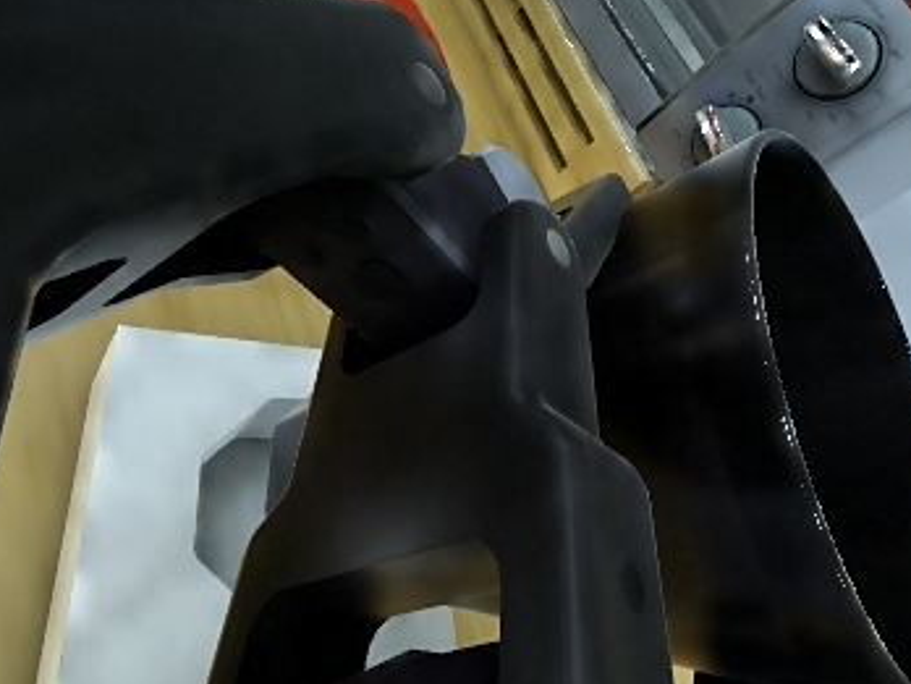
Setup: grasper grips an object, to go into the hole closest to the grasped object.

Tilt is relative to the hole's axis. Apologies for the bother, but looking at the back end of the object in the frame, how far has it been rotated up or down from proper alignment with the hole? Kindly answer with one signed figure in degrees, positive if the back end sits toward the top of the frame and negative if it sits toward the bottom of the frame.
-9.7°

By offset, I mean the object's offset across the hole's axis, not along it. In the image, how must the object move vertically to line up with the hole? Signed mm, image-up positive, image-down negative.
-6.2 mm

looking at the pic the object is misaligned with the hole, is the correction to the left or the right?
to the left

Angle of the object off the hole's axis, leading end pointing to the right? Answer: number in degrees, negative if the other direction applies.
-9.9

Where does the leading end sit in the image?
(357, 472)

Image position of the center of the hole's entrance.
(313, 498)

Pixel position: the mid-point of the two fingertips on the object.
(674, 372)

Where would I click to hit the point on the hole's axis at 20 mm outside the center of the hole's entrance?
(345, 475)

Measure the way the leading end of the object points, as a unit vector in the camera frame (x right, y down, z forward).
[-0.74, 0.29, 0.61]

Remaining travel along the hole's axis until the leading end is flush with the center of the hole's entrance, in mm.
8.9 mm

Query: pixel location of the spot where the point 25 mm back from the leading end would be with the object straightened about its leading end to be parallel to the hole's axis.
(401, 440)

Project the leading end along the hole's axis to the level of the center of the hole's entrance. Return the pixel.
(343, 481)
